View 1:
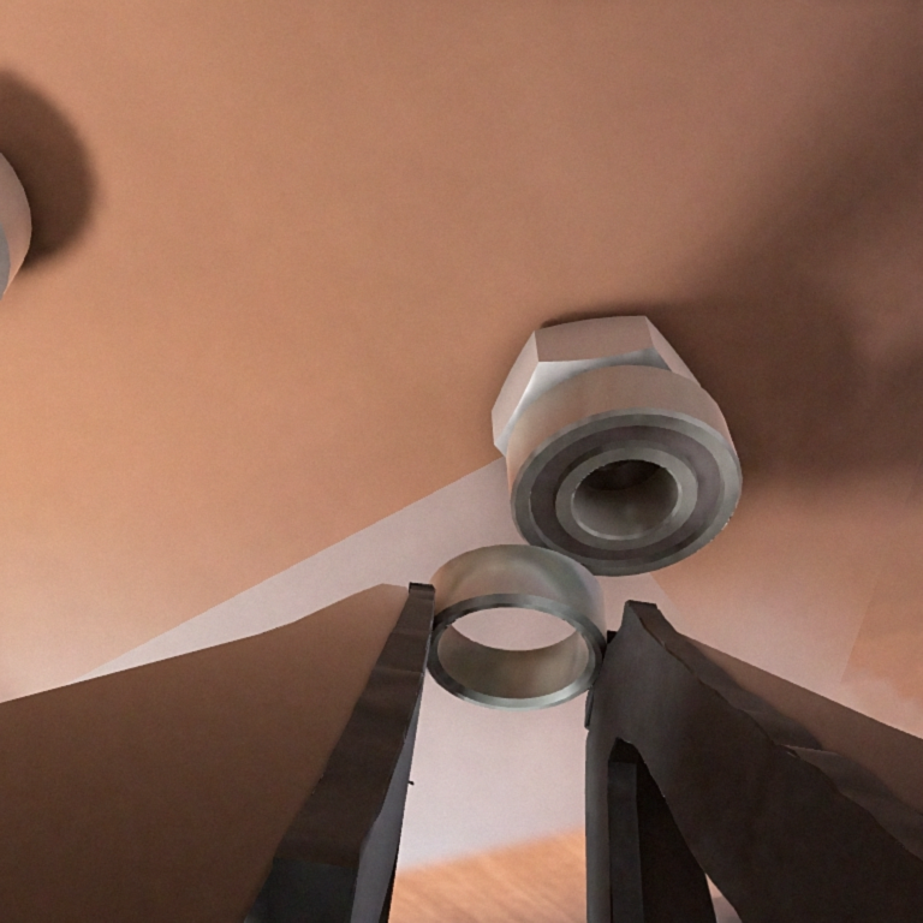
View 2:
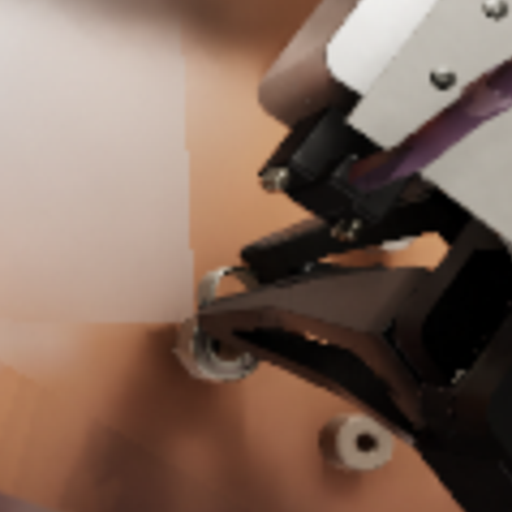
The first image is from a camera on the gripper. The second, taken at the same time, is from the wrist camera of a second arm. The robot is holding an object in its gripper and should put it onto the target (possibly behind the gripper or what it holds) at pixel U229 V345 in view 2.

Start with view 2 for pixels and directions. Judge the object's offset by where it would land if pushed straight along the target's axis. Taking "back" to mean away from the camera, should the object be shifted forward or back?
back

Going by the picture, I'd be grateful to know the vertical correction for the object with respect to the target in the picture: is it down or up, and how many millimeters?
Down, 14.4 mm

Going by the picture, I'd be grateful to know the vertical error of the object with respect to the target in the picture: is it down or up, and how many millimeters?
Up, 14.4 mm

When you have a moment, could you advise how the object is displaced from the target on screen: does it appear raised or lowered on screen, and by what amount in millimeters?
Raised, 14.4 mm

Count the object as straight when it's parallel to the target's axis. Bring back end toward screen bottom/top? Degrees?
Toward screen bottom, 4°

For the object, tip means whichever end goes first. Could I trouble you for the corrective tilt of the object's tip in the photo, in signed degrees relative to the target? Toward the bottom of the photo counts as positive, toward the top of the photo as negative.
-4°
